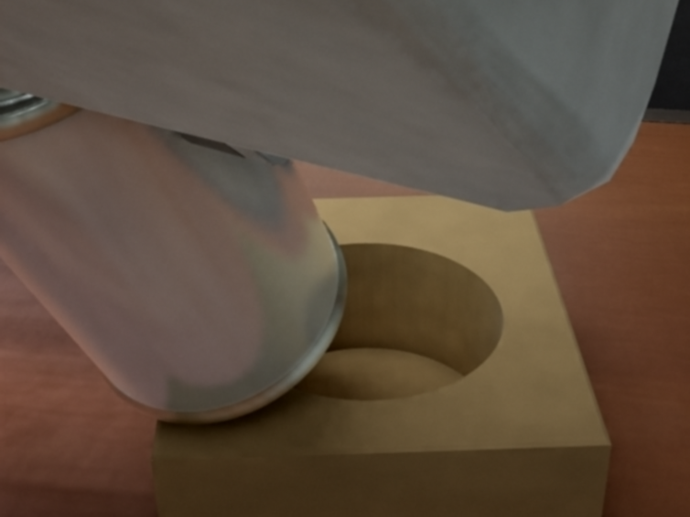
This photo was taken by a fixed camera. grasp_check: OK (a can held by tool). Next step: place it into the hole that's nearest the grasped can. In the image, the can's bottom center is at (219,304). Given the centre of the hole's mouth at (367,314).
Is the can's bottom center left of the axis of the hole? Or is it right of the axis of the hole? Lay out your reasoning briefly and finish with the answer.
Bottom at (219,304), hole at (367,314)
Gap along the axis ≈ 12.2 mm
Pushed straight in, it lands at (223,352)
Its miss has a component of 145.5 px left
Scale that way ≈ 4.75 px/mm
Offset = 145.5 / 4.75 = 30.6 mm
=> Left
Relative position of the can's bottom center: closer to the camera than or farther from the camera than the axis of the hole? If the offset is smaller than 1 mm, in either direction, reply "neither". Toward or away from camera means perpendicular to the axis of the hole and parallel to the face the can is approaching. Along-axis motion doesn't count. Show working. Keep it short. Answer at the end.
Bottom at (219,304), hole at (367,314)
Gap along the axis ≈ 12.2 mm
Pushed straight in, it lands at (223,352)
Its miss has a component of 31.6 px closer to the camera
Scale that way ≈ 2.79 px/mm
Offset = 31.6 / 2.79 = 11.3 mm
=> Closer
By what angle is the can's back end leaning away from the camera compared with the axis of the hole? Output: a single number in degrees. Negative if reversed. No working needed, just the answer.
-23
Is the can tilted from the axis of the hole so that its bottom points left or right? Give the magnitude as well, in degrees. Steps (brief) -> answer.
Bottom at (219,304)
50 mm back along its center line: (118,150)
If it were straight, that would be at (199,72)
The difference has a component of 76.0 px left
At about 5.83 px/mm, that's 76.0 / 5.83 = 13.0 mm
Its back end leans asin(13.0 / 50) = 15° that way, so its bottom points right
=> Right, 15°
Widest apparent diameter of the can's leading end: 269 px
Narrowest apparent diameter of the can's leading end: 211 px
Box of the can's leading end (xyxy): [94, 195, 348, 425]
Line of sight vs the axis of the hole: 55°
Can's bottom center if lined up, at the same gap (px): (366,266)
